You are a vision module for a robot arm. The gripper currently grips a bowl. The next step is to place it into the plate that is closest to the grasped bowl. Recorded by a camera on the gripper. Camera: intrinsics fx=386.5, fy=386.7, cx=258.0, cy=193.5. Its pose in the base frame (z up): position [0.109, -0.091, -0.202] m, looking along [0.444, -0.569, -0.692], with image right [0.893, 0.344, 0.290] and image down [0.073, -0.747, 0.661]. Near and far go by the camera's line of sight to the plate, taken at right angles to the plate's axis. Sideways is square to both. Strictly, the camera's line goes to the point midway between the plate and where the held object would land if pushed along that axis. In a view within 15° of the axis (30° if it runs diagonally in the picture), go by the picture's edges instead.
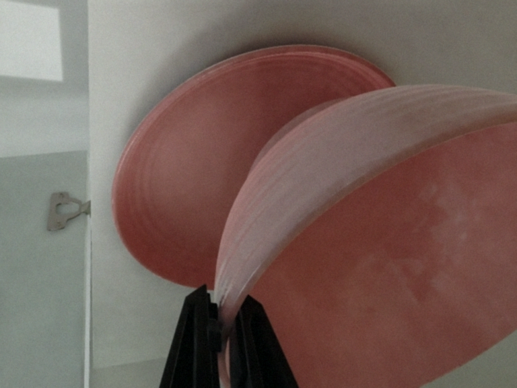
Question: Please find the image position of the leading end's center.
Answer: (332, 183)

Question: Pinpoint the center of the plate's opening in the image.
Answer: (274, 198)

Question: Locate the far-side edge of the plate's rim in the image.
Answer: (317, 264)

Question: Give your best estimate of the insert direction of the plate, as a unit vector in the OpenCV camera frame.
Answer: [-0.29, -0.66, 0.69]

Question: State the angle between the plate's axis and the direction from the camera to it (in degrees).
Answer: 48°

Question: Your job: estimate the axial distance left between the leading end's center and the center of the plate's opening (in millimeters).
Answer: 22.7 mm

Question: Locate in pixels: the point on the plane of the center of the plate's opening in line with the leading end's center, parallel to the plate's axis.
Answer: (314, 156)

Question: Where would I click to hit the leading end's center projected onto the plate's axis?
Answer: (288, 227)

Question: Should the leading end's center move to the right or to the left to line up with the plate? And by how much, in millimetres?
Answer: Left, 30.5 mm

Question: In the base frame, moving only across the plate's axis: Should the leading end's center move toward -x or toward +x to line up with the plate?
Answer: -x

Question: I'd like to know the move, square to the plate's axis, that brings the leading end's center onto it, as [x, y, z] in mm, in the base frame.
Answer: [-11.4, -31.3, 0.0]

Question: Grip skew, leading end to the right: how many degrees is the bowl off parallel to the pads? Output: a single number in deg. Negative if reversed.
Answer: -10

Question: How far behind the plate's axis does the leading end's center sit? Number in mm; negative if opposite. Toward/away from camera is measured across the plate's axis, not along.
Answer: -13.6

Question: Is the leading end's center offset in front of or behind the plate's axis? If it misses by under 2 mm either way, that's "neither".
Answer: In front

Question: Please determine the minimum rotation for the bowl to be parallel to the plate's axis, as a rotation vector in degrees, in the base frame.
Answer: [5, 2, 0]

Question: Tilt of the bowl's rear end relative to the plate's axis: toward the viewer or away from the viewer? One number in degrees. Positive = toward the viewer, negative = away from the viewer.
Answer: 5
